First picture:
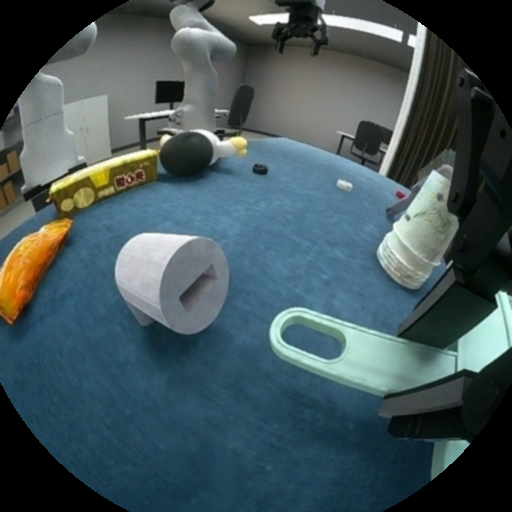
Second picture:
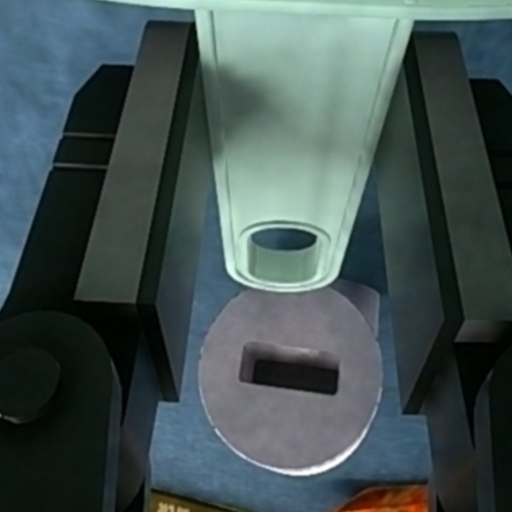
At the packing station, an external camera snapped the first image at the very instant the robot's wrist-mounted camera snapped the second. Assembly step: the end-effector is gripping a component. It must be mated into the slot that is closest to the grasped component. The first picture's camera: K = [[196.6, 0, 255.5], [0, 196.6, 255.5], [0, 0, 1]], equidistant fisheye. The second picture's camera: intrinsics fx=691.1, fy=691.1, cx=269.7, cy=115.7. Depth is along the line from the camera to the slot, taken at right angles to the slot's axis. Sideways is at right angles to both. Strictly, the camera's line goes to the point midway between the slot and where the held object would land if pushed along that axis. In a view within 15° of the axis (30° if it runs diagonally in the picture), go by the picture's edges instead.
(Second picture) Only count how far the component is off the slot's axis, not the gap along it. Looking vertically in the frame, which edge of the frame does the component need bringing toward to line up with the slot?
The bottom edge

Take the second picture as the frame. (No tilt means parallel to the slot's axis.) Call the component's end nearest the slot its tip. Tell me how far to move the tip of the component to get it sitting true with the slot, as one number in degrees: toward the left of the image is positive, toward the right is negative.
-6°

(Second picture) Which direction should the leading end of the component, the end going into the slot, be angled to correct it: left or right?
right

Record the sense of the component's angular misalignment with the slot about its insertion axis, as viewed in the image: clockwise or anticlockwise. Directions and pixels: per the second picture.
anticlockwise

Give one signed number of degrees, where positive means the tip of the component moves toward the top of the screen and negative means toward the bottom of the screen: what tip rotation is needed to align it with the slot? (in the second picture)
7

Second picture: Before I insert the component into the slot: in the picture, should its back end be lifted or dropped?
Dropped

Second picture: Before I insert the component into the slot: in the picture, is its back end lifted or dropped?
Lifted
